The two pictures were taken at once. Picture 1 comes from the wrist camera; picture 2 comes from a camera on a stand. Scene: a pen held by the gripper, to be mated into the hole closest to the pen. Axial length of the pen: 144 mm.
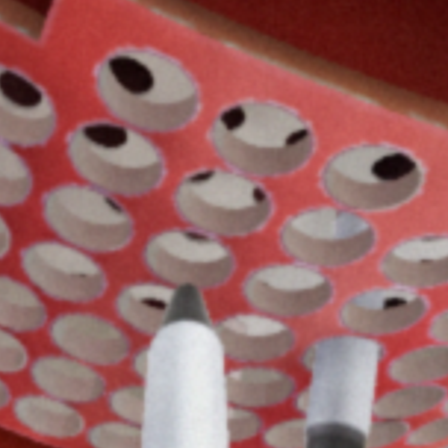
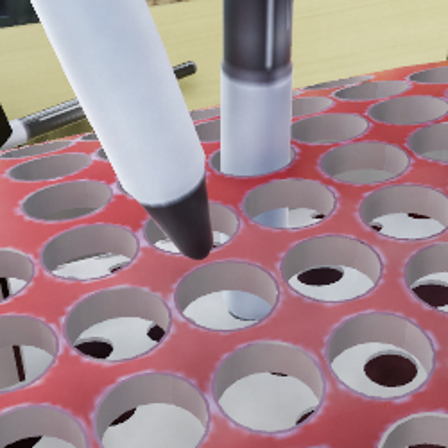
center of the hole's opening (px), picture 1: (188, 259)
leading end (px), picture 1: (186, 289)
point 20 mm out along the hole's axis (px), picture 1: (165, 369)
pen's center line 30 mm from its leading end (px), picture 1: (184, 442)
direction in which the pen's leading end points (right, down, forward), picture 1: [0.04, -0.74, 0.67]
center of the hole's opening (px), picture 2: (228, 295)
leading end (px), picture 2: (200, 253)
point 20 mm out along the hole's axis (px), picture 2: (221, 167)
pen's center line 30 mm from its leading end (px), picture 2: (109, 47)
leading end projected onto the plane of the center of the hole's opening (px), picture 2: (204, 301)
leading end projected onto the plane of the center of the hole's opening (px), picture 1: (195, 247)
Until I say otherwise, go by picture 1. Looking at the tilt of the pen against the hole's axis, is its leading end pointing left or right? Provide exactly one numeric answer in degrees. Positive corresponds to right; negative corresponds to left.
-7
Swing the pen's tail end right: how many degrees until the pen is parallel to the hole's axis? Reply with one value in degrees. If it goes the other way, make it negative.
-7
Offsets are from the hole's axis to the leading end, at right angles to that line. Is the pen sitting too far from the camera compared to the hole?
No
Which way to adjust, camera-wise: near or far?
Far.
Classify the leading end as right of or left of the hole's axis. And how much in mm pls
right, 1 mm
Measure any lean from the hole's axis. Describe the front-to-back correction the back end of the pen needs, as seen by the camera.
Leaning away from the camera
